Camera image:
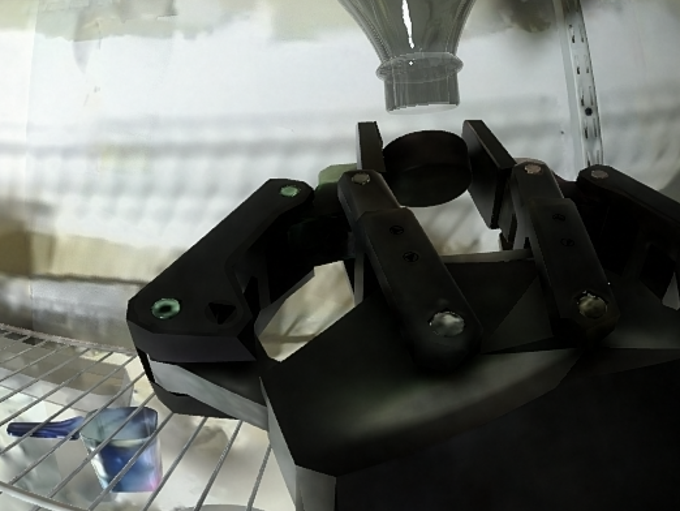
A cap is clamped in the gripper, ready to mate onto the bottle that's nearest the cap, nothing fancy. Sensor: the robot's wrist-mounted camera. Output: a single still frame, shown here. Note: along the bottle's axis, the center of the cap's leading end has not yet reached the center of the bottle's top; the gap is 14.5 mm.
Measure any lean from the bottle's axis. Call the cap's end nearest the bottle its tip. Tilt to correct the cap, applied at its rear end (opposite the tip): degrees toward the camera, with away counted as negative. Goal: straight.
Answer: -30°
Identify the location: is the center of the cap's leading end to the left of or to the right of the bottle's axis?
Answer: Left
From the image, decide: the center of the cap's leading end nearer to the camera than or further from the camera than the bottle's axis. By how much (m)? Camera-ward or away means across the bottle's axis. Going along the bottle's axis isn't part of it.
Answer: Can't tell exactly from this view: somewhere between 0.002 m nearer and 0.013 m further. I'd look again from closer, or from another side.
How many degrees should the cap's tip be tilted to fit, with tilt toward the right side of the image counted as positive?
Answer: 4°
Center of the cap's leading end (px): (423, 155)
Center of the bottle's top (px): (422, 110)
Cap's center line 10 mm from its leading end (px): (427, 181)
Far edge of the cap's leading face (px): (426, 177)
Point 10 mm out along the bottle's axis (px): (424, 140)
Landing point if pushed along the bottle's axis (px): (420, 113)
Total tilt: 31°
